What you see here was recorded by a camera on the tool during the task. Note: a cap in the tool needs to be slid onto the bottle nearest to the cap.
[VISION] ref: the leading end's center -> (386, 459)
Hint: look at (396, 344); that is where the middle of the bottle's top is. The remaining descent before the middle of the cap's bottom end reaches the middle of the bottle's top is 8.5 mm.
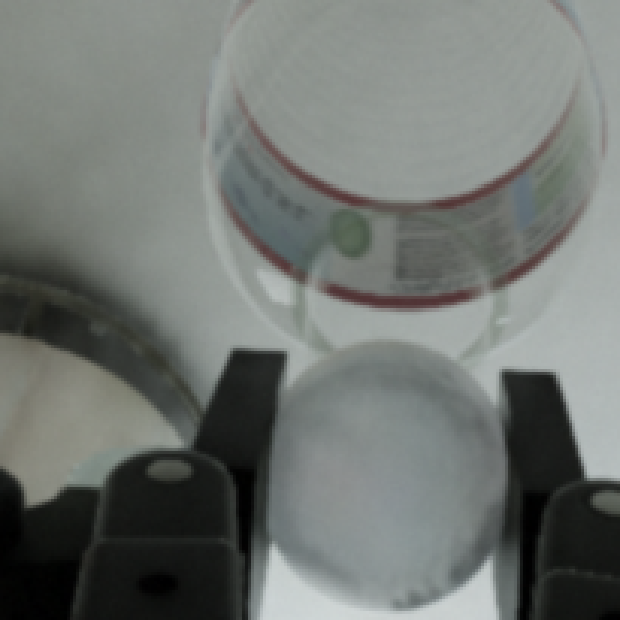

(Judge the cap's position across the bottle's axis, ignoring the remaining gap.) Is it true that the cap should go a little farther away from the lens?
No
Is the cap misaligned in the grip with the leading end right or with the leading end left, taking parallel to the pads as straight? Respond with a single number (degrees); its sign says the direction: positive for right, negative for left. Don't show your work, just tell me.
1
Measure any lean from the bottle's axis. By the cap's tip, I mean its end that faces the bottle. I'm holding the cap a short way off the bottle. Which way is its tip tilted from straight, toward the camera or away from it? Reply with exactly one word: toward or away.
away
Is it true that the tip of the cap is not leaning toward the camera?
Yes
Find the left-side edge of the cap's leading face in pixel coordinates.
(265, 450)
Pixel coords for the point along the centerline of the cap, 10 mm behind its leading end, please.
(384, 489)
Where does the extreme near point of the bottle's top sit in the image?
(401, 262)
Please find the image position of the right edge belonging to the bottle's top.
(489, 351)
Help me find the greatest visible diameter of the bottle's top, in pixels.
186
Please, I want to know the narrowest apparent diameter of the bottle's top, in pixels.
158
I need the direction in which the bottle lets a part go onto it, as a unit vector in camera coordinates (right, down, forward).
[0.05, -0.33, 0.94]
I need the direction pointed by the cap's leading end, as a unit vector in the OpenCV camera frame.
[0.03, 0.01, 1.00]
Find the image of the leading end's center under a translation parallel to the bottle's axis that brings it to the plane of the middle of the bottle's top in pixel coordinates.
(389, 414)
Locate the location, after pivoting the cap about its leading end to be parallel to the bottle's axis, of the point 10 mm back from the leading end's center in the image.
(382, 517)
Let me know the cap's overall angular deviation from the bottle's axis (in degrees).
20
